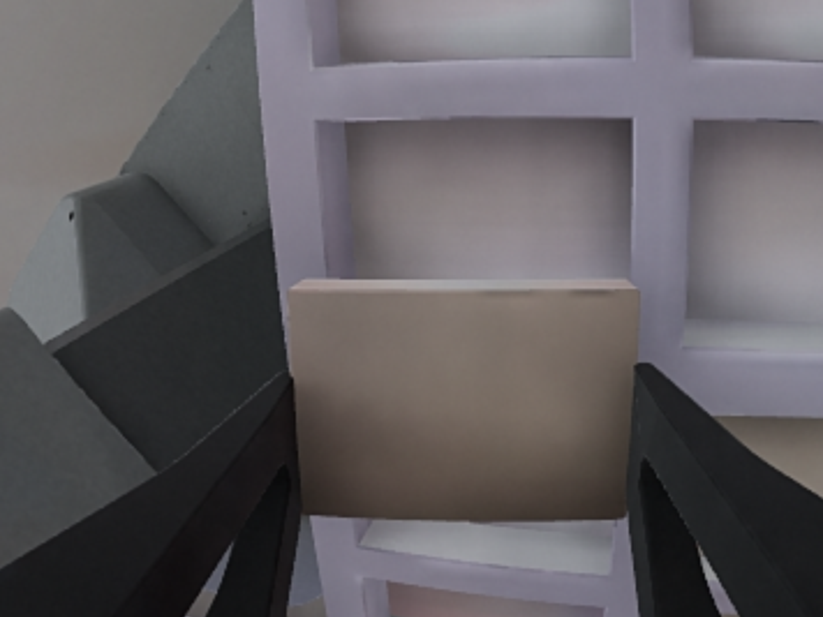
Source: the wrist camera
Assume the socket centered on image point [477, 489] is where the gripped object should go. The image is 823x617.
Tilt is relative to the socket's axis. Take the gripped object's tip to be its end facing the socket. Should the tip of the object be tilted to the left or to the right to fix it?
The tip should be tilted to the right.
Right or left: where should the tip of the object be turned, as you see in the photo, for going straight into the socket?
right
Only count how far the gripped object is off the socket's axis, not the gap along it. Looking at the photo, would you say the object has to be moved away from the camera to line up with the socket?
Yes
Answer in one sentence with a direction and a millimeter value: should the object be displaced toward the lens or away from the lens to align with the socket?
It should be displaced 31 mm away from the lens.
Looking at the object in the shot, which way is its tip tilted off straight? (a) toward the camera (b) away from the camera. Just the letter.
b
